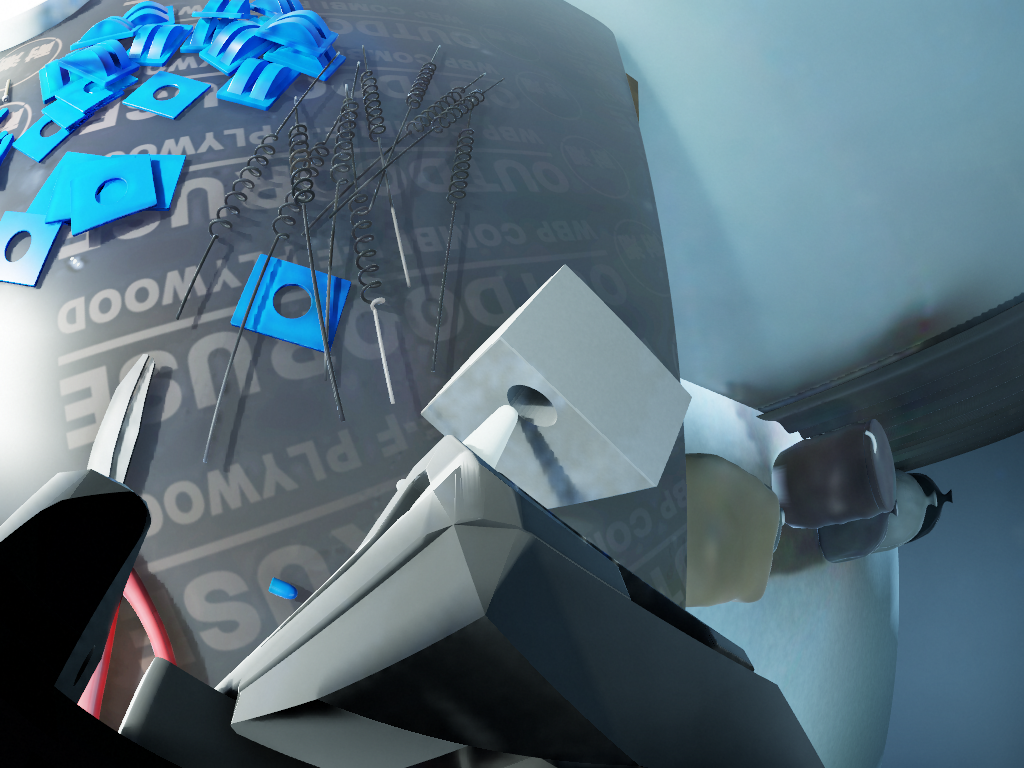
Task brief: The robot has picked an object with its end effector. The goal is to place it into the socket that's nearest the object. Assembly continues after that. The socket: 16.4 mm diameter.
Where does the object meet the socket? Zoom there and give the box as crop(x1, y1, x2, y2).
crop(420, 340, 570, 490)
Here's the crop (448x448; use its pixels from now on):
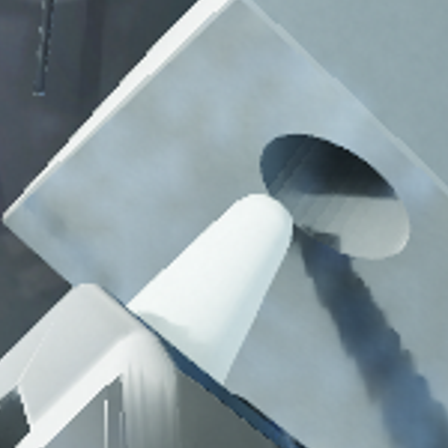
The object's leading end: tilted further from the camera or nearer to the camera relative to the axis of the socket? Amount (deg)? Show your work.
If it were straight, the object would be seen about 59° from end-on
It's seen about 59° from end-on
Its rear end leans 59 - 59 = 0°
Answer: 0°
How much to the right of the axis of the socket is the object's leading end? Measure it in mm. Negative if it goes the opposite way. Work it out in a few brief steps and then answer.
Leading end at (273, 208), socket at (333, 198)
Gap along the axis ≈ 2.5 mm
Pushed straight in, it lands at (286, 190)
Its miss has a component of 42.5 px to the left
Scale that way ≈ 10.33 px/mm
Offset = 42.5 / 10.33 = 4.1 mm
Answer: -4.1
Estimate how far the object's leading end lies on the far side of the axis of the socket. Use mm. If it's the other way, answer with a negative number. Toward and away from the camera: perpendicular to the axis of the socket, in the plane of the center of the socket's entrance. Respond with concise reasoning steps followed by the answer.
Leading end at (273, 208), socket at (333, 198)
Gap along the axis ≈ 2.5 mm
Pushed straight in, it lands at (286, 190)
Its miss has a component of 21.4 px further from the camera
Scale that way ≈ 5.54 px/mm
Offset = 21.4 / 5.54 = 3.9 mm
Answer: 3.9
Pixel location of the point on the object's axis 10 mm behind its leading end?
(219, 282)
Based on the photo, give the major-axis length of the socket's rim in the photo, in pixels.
171 px
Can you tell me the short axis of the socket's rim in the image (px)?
93 px
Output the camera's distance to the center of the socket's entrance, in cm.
12.6 cm
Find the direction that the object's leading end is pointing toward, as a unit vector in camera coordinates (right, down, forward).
[0.50, -0.66, 0.56]
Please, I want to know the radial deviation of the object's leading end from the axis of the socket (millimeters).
5.7 mm
